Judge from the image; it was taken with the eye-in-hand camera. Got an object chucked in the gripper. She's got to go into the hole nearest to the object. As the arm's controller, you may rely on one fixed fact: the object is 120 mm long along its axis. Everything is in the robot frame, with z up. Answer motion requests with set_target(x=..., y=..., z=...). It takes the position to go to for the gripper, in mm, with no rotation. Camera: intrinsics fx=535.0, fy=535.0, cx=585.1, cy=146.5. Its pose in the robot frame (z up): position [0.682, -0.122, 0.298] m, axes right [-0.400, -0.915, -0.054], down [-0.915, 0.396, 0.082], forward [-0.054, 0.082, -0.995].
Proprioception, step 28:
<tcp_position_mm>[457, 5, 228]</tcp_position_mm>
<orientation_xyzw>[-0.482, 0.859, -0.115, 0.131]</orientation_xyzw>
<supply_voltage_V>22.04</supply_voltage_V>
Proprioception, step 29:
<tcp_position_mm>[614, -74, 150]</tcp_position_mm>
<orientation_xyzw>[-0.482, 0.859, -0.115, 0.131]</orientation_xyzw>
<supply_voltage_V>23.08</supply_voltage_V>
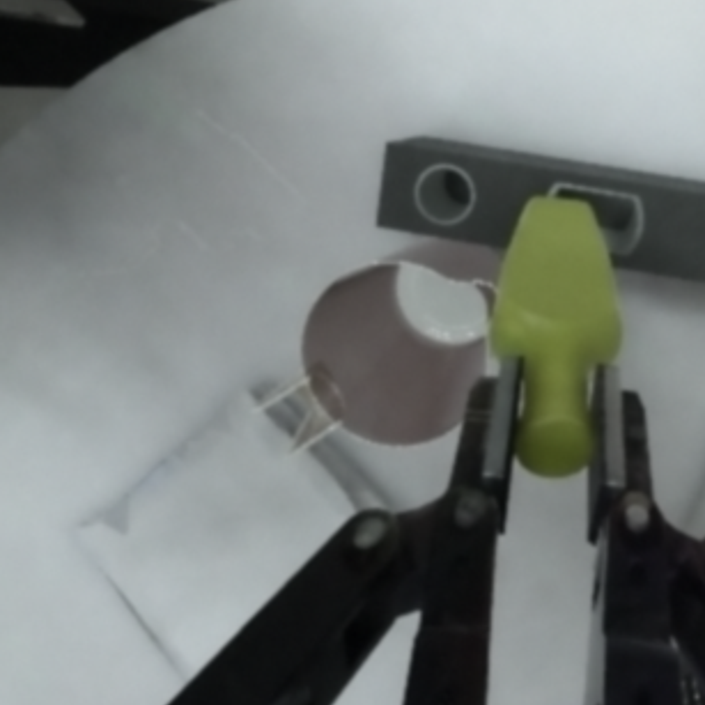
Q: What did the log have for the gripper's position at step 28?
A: [457, 5, 228]
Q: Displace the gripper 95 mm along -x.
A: set_target(x=519, y=-74, z=150)
